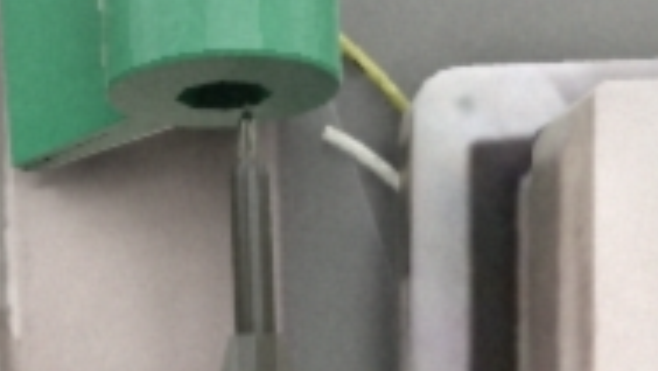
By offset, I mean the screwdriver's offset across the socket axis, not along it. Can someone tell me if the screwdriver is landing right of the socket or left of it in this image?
It's landing right of it.

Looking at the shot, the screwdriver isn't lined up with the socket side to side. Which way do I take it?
Left

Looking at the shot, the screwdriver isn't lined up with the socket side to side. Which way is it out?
Right

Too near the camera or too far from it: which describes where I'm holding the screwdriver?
Too near the camera.

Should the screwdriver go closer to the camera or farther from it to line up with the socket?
Farther
